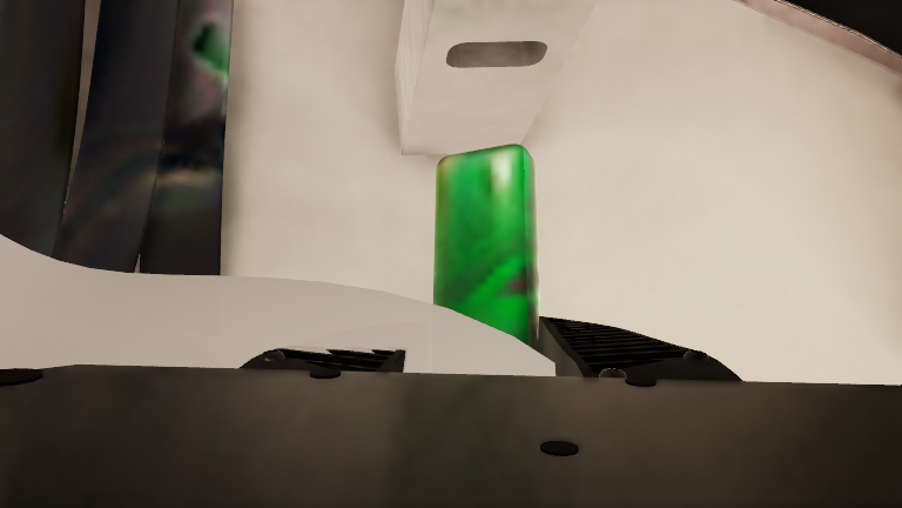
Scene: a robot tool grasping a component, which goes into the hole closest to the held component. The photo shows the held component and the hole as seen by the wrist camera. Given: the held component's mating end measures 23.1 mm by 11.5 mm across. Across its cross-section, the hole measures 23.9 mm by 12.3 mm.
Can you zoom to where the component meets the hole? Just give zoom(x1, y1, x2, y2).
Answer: zoom(260, 0, 720, 460)
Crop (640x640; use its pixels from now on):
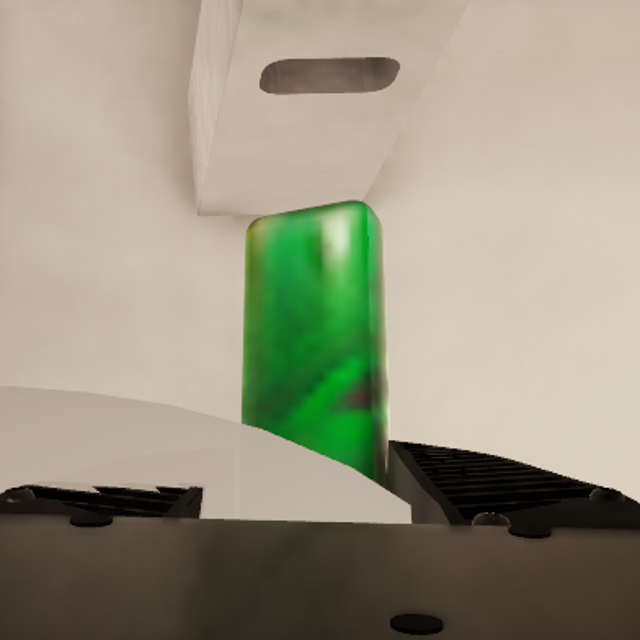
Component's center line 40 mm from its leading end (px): (311, 442)
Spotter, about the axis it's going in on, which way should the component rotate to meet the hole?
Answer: Clockwise
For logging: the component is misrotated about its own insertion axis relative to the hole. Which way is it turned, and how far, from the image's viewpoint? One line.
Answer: counterclockwise 31 degrees
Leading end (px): (314, 215)
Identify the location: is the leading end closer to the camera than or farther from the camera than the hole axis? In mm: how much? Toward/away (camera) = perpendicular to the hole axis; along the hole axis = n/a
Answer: Farther, 3 mm
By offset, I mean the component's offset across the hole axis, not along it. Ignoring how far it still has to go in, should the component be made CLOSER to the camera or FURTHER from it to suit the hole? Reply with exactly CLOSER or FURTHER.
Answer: CLOSER
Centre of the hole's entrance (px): (329, 76)
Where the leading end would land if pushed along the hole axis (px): (299, 88)
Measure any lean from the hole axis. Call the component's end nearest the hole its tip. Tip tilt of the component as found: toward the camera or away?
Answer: As found, the tip is tilted 8° away from the camera.
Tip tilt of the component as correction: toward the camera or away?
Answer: As correction, the tip should be tilted 8° toward the camera.
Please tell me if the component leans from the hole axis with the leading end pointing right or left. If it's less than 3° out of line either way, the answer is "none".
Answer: Right
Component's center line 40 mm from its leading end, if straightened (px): (340, 449)
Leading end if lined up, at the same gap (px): (344, 205)
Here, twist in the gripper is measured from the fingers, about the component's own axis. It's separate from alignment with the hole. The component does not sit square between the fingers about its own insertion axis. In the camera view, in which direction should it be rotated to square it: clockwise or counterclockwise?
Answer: Clockwise
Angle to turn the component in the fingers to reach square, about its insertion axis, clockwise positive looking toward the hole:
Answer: +21°
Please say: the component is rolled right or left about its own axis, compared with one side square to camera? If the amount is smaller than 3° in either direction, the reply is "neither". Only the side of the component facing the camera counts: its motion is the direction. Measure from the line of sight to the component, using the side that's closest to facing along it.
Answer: Left
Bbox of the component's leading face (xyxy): [252, 193, 377, 236]
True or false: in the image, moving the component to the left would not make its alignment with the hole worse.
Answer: False
